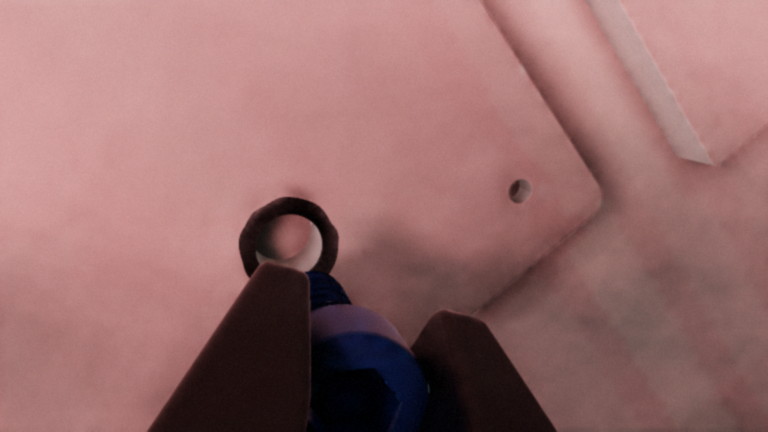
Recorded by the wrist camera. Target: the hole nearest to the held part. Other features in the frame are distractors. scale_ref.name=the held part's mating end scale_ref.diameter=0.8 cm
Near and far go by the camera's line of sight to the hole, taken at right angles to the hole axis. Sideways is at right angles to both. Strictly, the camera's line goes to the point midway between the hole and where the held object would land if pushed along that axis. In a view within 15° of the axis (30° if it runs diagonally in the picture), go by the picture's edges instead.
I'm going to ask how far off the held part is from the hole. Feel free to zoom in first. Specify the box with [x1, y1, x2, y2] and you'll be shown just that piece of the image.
[210, 140, 480, 410]
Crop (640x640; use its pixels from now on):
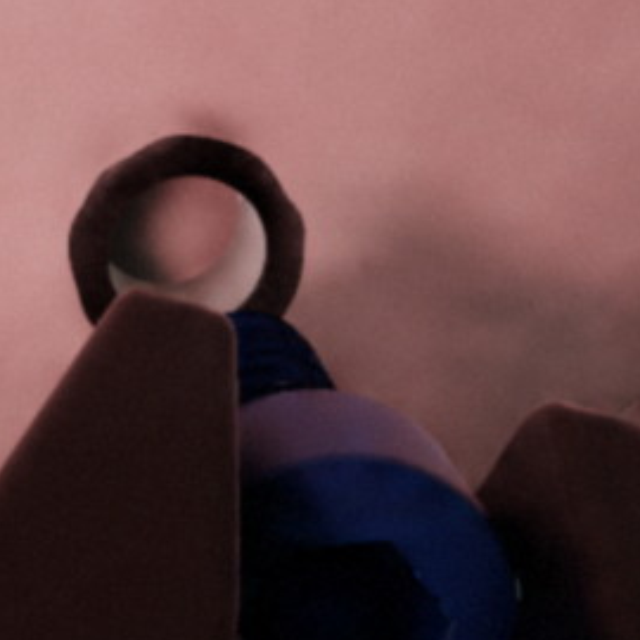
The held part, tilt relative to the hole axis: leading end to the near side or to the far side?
Far side
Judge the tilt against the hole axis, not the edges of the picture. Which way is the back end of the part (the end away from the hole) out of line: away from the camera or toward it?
Toward it
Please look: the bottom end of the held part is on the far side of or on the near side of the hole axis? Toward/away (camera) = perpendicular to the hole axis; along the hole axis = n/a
Far side
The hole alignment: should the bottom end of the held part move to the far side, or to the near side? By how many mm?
Near side, 2 mm
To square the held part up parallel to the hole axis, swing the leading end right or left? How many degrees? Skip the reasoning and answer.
Left, 1.4°
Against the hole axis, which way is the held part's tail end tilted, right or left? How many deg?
Left, 1.4°
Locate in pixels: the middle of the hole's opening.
(188, 255)
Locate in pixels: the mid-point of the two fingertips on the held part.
(304, 439)
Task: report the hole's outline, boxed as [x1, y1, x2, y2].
[107, 176, 268, 332]
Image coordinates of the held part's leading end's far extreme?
(274, 460)
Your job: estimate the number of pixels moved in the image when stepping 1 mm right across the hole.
18.4
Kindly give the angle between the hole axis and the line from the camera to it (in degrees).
16.7°
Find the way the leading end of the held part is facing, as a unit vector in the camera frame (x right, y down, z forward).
[-0.21, -0.19, 0.96]
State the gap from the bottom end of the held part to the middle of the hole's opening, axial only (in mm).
15 mm
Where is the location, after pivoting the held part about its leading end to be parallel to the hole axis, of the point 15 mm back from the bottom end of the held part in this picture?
(298, 510)
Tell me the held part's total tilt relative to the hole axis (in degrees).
2.8°
